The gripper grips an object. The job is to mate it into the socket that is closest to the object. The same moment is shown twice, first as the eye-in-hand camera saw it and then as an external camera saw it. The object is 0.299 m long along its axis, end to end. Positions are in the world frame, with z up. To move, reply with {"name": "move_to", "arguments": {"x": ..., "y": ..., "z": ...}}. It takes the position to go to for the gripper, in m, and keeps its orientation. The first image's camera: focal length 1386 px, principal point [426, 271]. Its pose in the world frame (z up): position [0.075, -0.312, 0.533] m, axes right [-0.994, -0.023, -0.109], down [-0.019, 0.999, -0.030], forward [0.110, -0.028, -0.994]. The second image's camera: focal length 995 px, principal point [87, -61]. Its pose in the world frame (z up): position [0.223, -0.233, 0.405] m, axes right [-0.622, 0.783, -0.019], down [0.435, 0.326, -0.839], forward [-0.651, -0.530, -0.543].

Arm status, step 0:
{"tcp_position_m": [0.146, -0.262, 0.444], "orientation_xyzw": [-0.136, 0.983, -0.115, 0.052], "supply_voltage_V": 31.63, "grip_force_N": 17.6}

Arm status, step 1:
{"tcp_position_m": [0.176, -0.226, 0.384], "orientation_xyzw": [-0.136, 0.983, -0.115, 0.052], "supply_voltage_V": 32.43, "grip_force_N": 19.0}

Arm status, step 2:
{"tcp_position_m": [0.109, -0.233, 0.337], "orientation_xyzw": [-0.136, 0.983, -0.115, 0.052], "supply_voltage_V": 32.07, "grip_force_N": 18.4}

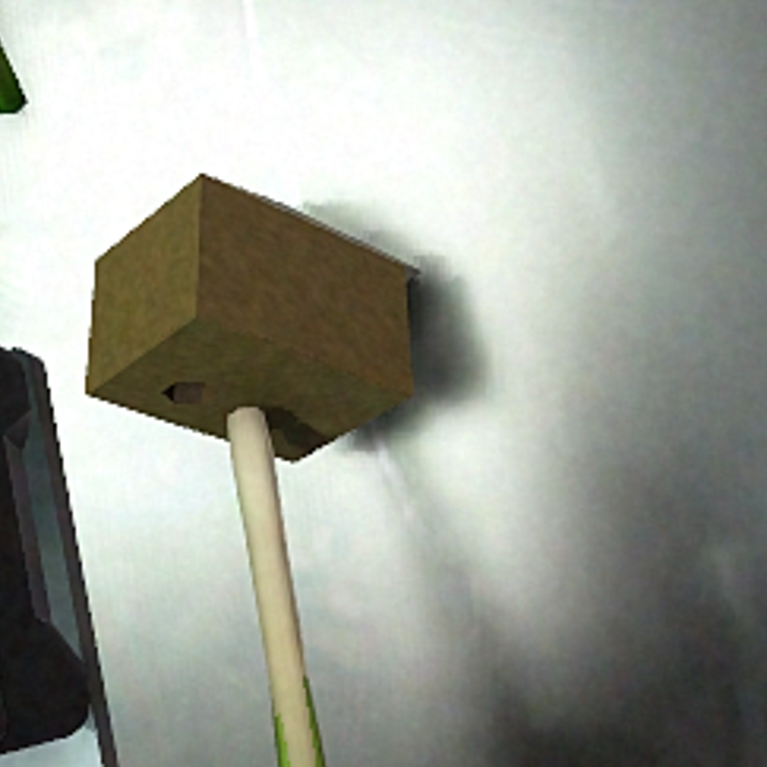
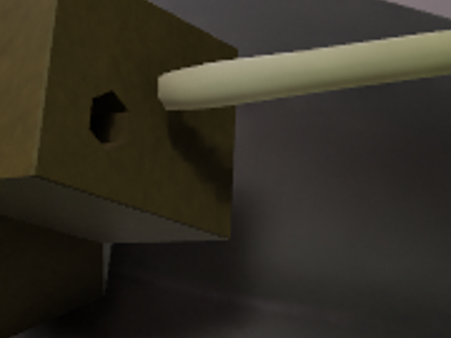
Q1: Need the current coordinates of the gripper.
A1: [0.109, -0.233, 0.337]
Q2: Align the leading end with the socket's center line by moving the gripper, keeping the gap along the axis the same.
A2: {"name": "move_to", "arguments": {"x": 0.118, "y": -0.233, "z": 0.339}}
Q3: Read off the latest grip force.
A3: 18.4 N
